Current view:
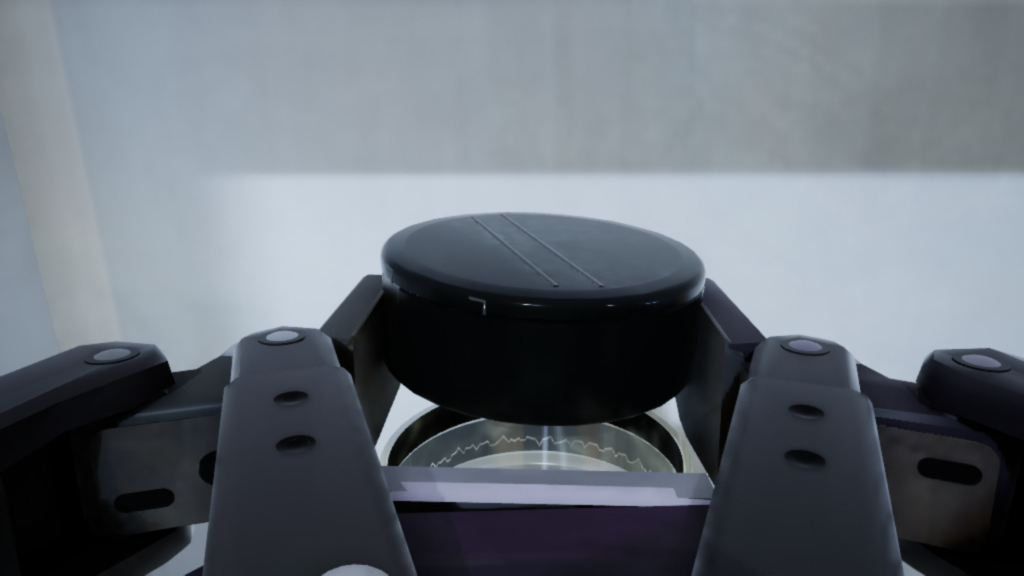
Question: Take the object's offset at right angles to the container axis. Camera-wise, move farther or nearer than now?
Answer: Nearer
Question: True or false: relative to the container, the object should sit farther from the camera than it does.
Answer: False
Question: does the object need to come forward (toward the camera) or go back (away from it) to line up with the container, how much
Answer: forward, 20 mm
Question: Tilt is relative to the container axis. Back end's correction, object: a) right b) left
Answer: b
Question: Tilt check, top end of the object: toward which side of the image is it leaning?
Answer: Right
